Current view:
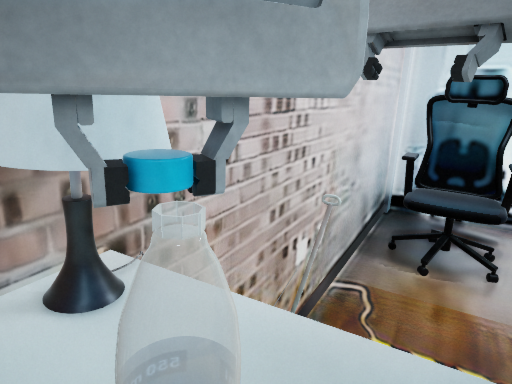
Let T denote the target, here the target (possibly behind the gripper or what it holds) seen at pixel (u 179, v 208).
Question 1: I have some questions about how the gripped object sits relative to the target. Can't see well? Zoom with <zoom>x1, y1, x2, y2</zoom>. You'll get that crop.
<zoom>100, 110, 260, 270</zoom>
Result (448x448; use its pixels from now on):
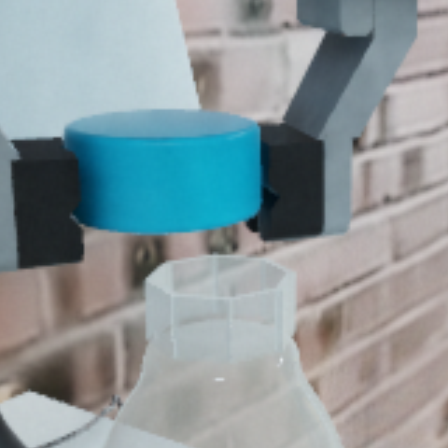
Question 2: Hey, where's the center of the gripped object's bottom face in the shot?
(167, 211)
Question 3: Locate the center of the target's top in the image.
(221, 275)
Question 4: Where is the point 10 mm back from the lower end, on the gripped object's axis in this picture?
(164, 152)
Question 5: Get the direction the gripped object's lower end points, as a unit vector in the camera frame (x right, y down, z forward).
[-0.03, 0.97, 0.26]
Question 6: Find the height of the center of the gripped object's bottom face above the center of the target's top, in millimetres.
12
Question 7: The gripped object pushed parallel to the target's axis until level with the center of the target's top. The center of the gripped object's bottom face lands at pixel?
(168, 281)
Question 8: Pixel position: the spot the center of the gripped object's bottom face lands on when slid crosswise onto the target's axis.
(221, 207)
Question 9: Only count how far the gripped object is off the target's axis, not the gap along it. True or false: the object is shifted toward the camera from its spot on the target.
True
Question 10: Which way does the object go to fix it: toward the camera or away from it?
Away from the camera, 3 mm.
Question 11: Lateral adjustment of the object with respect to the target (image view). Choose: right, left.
Right
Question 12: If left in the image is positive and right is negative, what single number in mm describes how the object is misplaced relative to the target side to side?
+9 mm
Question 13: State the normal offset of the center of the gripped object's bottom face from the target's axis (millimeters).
9
